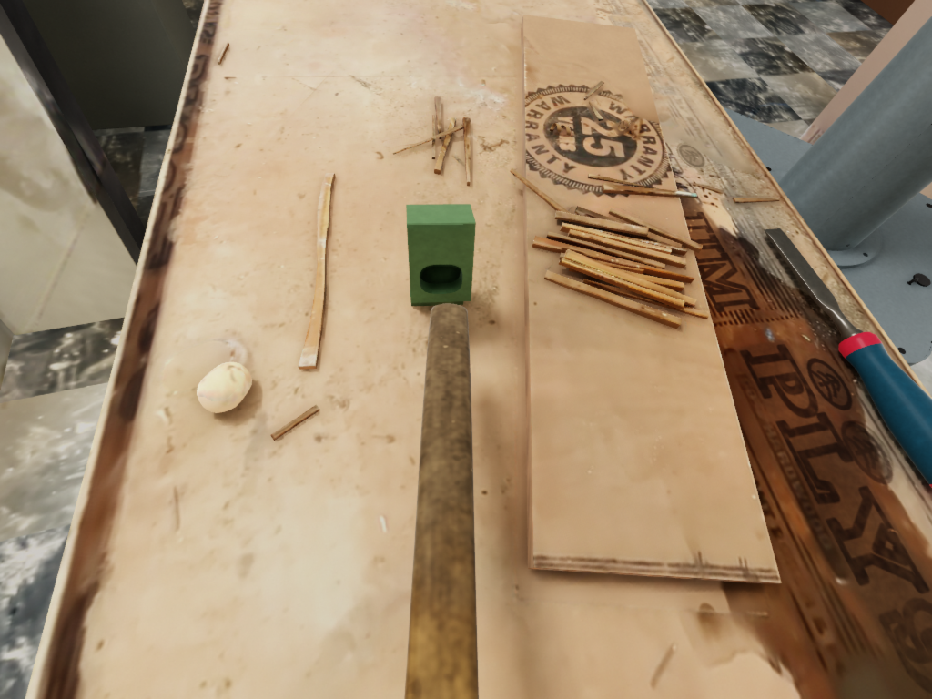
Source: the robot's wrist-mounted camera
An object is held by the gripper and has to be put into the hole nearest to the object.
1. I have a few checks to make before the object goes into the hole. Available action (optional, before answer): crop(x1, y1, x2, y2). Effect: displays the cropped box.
crop(370, 260, 580, 470)
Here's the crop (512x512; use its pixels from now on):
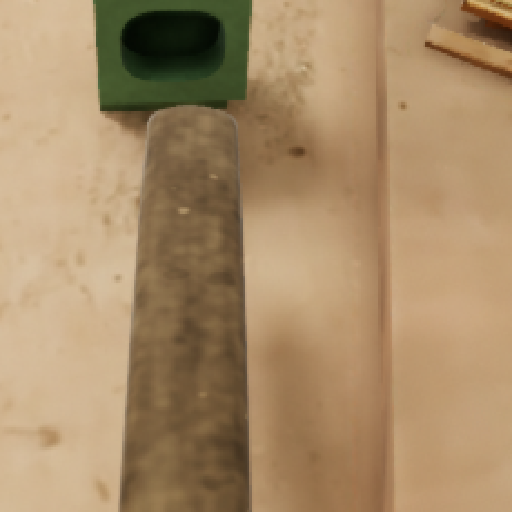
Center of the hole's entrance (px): [173, 46]
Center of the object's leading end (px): [192, 126]
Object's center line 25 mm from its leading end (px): [191, 188]
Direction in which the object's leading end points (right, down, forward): [-0.02, -0.69, 0.72]
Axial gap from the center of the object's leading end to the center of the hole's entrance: 34 mm
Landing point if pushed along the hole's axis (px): [182, 56]
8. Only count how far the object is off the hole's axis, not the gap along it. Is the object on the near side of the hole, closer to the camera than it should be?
No
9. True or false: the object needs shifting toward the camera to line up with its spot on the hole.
True
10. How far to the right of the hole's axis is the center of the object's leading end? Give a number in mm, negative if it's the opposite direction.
2
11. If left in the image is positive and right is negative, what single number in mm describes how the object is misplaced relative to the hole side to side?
-2 mm
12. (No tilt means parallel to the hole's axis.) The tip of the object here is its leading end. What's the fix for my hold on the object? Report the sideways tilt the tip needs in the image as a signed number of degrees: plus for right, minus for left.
-6°
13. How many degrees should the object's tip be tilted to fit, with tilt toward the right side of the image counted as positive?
-6°
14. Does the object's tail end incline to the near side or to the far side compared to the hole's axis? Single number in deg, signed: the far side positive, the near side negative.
1
